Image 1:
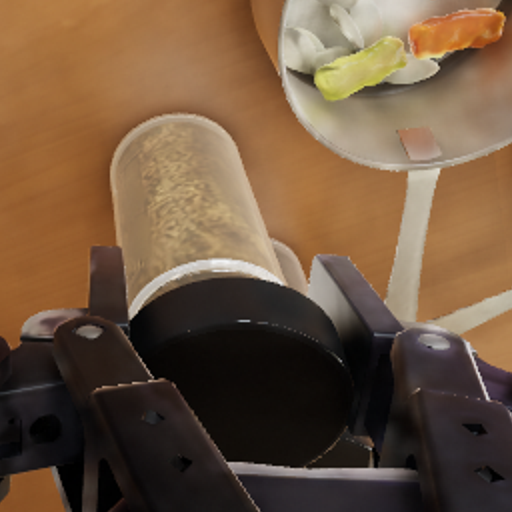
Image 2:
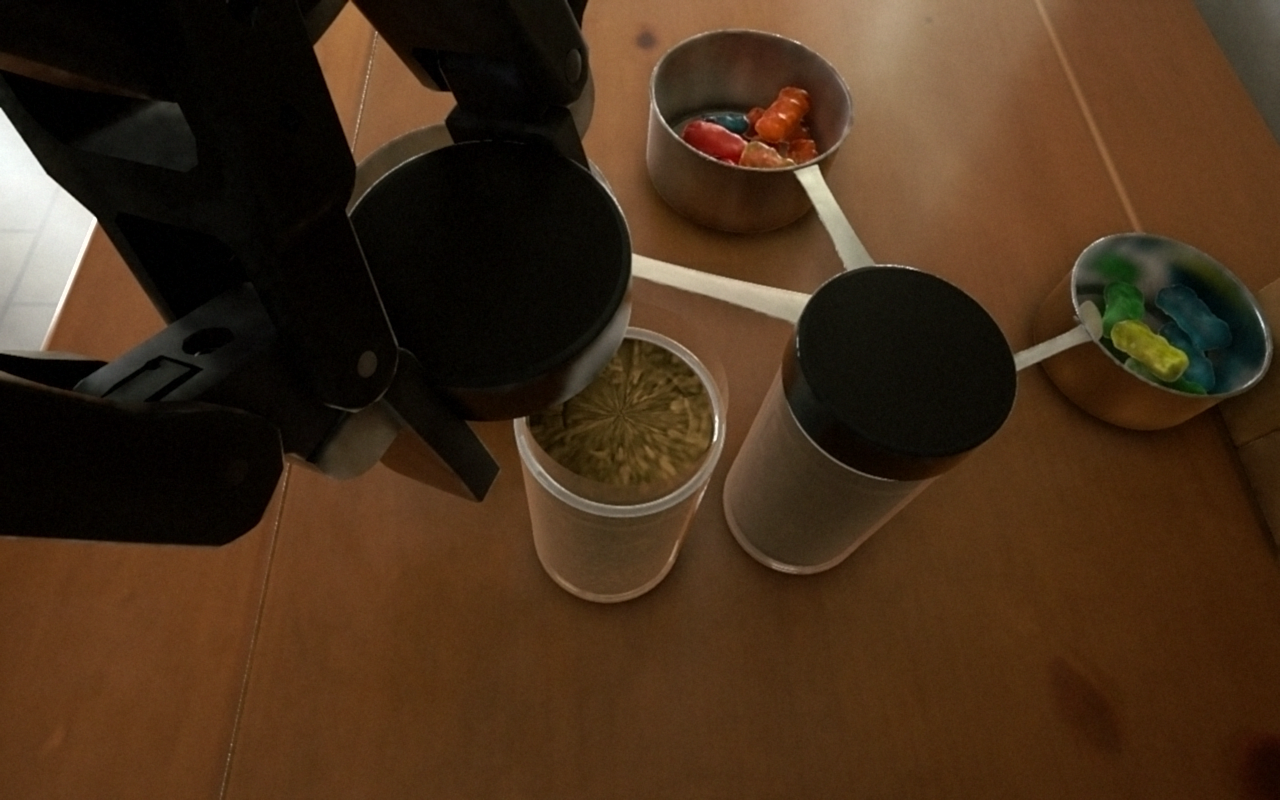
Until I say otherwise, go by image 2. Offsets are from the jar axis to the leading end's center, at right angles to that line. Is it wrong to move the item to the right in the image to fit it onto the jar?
No
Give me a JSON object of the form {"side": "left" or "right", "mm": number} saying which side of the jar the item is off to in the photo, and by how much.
{"side": "left", "mm": 22.0}
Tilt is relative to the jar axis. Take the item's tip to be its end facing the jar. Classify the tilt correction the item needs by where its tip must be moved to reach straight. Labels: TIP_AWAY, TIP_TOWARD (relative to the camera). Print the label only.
TIP_TOWARD
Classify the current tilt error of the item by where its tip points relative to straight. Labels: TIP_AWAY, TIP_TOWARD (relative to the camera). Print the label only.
TIP_AWAY
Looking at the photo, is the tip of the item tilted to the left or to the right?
To the right.
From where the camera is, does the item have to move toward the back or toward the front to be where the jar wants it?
front
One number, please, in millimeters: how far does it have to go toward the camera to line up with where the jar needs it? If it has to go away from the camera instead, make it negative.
+5.8 mm
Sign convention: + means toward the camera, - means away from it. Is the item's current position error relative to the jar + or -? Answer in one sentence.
The error is -.
